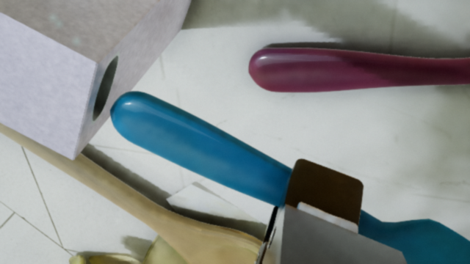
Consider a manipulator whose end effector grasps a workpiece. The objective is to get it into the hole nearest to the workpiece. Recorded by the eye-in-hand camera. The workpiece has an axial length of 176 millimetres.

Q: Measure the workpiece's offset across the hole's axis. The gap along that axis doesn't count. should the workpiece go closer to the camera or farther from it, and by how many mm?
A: closer to the camera, 7 mm

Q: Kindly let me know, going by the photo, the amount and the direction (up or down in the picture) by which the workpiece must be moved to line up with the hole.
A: Up, 4 mm

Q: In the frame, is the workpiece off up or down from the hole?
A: down

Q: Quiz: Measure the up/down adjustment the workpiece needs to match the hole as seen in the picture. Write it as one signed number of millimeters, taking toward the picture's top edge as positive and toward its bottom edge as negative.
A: +4 mm

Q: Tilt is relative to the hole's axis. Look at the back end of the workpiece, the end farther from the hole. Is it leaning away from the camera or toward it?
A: Toward it

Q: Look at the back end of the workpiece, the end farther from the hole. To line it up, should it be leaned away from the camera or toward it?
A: Away

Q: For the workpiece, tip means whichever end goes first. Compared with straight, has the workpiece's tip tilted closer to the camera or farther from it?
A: Farther from the camera.
